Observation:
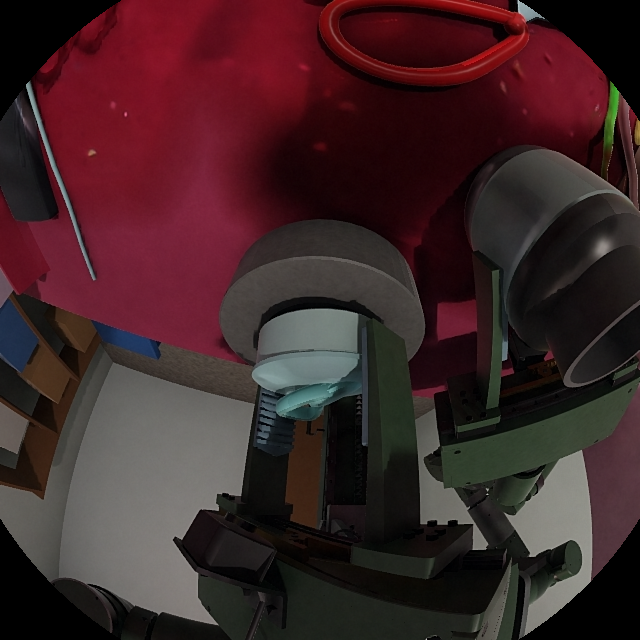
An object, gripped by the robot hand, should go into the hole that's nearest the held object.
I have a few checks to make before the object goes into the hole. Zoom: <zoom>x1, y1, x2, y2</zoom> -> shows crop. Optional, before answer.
<zoom>230, 190, 470, 430</zoom>
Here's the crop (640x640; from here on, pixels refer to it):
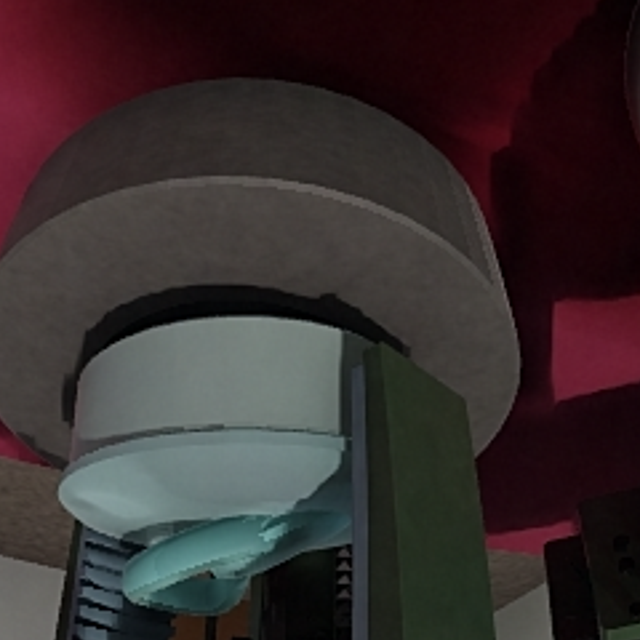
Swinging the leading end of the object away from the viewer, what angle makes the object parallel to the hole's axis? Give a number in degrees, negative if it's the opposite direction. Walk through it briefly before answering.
If it were straight, the object would be seen about 54° from end-on
It's seen about 65° from end-on
Its tail end leans 65 - 54 = 11° away from the viewer, so its leading end points toward the viewer
=> 11
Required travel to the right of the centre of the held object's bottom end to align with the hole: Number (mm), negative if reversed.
-0.5
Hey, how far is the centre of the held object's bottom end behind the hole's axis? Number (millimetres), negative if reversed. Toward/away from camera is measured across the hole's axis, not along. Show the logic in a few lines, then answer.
Leading end at [244, 399], hole at [241, 407]
Gap along the axis ≈ 7.9 mm
Pushed straight in, it lands at [246, 367]
Its miss has a component of 40.7 px toward the viewer
Scale that way ≈ 2.88 px/mm
Offset = 40.7 / 2.88 = 14.1 mm
=> -14.1
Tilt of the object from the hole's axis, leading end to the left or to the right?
Left
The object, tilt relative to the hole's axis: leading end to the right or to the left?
Left
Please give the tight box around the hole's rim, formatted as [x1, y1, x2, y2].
[89, 299, 394, 482]
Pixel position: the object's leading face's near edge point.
[254, 311]
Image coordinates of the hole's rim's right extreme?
[391, 418]
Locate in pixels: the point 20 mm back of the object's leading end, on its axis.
[244, 498]
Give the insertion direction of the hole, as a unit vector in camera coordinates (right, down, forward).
[0.06, -0.76, 0.65]
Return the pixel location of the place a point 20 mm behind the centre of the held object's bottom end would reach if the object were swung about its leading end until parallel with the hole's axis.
[237, 489]
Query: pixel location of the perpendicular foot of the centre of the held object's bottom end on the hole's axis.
[238, 438]
